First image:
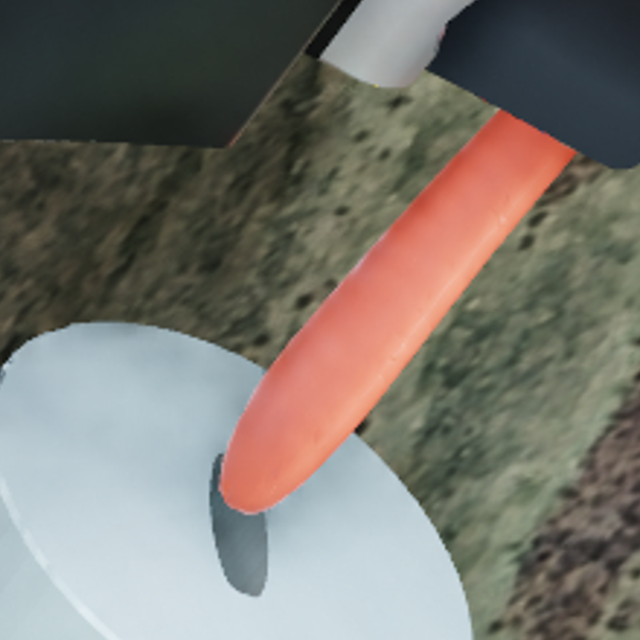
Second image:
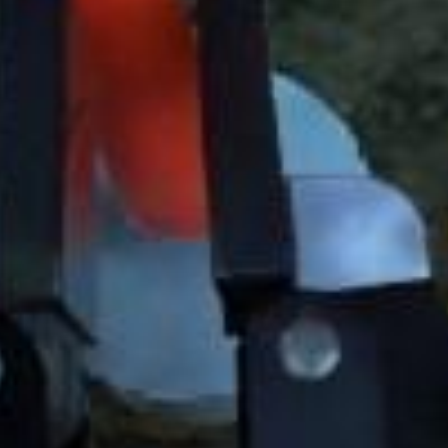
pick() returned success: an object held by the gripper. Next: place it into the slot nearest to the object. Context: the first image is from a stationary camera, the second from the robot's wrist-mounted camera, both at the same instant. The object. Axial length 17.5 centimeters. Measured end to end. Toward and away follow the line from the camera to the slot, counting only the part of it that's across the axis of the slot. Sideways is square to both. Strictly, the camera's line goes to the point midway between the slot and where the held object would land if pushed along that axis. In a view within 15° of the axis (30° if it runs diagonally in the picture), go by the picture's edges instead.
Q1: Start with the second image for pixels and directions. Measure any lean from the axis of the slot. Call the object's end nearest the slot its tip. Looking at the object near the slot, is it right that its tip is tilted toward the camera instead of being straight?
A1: Yes
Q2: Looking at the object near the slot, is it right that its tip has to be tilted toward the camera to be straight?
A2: No
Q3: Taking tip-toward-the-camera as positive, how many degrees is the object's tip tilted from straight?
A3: 2 degrees
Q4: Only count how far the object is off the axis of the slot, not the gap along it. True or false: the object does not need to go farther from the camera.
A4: False
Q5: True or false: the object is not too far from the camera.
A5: True
